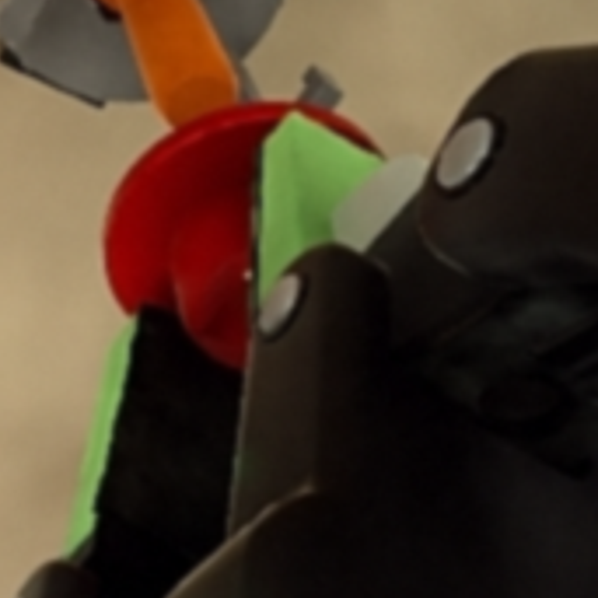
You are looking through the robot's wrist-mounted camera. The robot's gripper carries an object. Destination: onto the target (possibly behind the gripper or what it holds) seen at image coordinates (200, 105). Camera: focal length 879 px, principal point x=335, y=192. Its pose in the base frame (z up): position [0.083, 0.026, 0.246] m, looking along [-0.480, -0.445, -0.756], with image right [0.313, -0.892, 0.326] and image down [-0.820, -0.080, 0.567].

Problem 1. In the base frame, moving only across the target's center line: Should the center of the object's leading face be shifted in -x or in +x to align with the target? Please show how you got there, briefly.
Move right ≈ -0.2 mm, along [0.56, -0.83, 0.00]
Move away from the camera ≈ -4.6 mm, along [-0.83, -0.56, 0.00]
x: -0.2 × 0.56 + -4.6 × -0.83 = 3.7 mm
Answer: +x
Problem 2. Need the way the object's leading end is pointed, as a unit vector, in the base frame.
[0.02, -0.04, -1.00]
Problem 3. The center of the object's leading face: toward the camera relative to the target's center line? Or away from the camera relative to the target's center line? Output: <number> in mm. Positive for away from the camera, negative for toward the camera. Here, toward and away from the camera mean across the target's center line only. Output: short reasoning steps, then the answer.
Leading end at x=254, y=228, target at x=200, y=105
Gap along the axis ≈ 26.6 mm
Pushed straight on, it lands at x=211, y=127
Its miss has a component of 24.9 px away from the camera
Scale that way ≈ 5.44 px/mm
Offset = 24.9 / 5.44 = 4.6 mm
Answer: 4.6
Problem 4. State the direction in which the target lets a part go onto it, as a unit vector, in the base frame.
[0.00, 0.00, -1.00]
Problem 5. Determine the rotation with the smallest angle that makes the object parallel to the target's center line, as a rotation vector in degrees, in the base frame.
[2, 1, 0]
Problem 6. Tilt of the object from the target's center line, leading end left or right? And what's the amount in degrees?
Right, 2°
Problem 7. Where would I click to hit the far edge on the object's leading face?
x=294, y=322
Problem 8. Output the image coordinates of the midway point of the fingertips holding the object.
x=269, y=262
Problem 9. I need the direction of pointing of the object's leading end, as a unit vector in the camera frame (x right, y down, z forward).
[-0.29, -0.58, 0.76]
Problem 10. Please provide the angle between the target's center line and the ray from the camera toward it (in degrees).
32°
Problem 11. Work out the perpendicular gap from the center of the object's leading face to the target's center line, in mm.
4.6 mm
